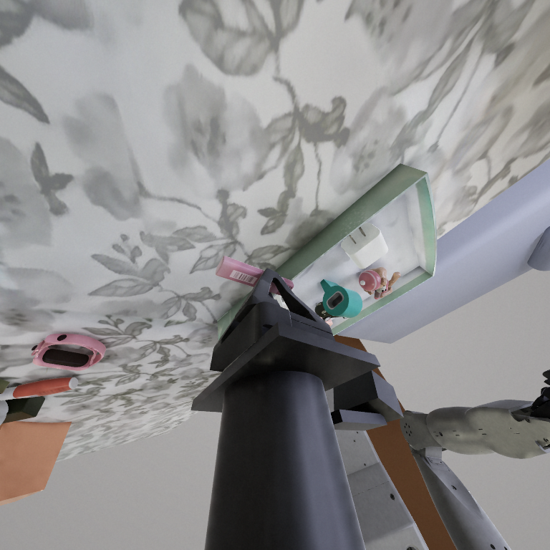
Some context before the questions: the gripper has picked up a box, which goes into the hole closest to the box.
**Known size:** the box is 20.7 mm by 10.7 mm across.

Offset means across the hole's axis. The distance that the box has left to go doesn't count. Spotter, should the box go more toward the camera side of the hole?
Yes
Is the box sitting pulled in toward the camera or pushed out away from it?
Pushed out away from the camera, 2.8 mm.
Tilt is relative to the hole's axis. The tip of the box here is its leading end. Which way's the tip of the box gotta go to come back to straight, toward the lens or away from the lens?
Away
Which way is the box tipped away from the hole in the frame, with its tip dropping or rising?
dropping
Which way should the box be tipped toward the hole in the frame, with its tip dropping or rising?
rising
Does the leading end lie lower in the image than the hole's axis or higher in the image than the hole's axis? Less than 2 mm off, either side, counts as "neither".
neither
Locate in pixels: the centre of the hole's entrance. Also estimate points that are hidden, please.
[334, 300]
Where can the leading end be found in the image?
[289, 289]
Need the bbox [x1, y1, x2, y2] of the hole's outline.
[327, 292, 342, 308]
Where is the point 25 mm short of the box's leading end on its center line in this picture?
[270, 282]
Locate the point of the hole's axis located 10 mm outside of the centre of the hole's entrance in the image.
[330, 299]
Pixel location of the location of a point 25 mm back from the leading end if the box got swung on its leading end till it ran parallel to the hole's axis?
[271, 284]
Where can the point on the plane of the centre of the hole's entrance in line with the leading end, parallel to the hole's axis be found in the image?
[333, 299]
